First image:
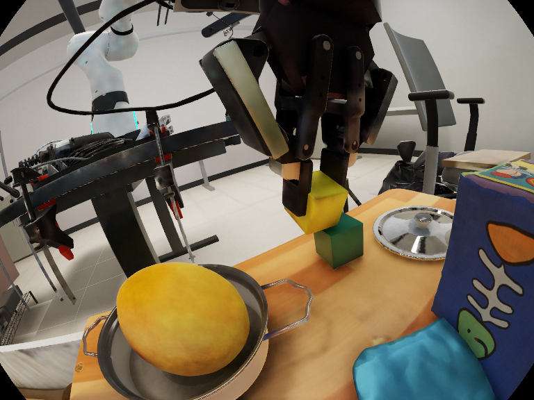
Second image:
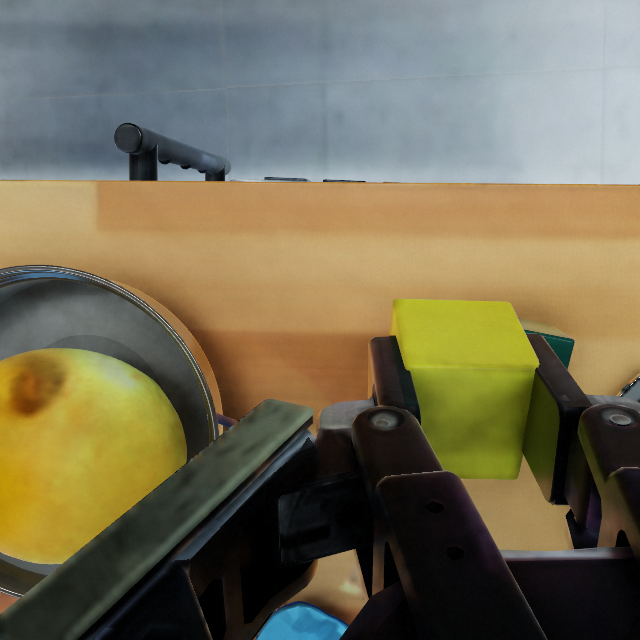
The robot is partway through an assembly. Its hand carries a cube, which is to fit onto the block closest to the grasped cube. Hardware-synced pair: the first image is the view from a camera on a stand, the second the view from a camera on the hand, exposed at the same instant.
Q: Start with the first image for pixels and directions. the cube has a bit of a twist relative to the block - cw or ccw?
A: ccw
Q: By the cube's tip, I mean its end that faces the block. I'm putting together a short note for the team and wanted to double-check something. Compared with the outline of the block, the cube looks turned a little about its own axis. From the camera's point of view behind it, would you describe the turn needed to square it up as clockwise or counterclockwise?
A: Clockwise
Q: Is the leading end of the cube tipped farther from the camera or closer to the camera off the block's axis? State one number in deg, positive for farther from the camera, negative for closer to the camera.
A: 14.6
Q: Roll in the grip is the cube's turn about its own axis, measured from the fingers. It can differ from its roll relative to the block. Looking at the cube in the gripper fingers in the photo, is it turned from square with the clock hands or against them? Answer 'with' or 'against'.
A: with
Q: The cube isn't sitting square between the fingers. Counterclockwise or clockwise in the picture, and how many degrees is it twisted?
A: Clockwise, 2.9°
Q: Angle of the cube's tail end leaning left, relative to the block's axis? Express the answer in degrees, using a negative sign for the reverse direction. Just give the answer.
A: -18.8
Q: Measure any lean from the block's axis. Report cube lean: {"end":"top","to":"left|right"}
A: {"end":"top","to":"right"}
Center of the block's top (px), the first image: (336, 222)
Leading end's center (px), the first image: (310, 216)
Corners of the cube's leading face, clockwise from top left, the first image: (283, 208), (313, 200), (338, 224), (306, 236)
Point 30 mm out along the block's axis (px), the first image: (333, 184)
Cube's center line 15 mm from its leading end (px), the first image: (314, 200)
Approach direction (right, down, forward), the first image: [0.21, 0.93, 0.31]
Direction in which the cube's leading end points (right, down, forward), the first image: [-0.08, 0.81, 0.58]
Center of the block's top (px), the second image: (506, 383)
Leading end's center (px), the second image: (443, 352)
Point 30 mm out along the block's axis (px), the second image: (527, 413)
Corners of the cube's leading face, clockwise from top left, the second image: (392, 297), (511, 300), (490, 403), (382, 401)
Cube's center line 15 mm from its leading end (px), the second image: (454, 388)
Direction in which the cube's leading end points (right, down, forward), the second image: [-0.01, -0.51, 0.86]
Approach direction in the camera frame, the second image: [0.10, -0.14, 0.99]
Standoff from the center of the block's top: 0.89 cm
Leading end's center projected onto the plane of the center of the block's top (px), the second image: (441, 346)
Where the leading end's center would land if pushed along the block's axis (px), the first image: (312, 227)
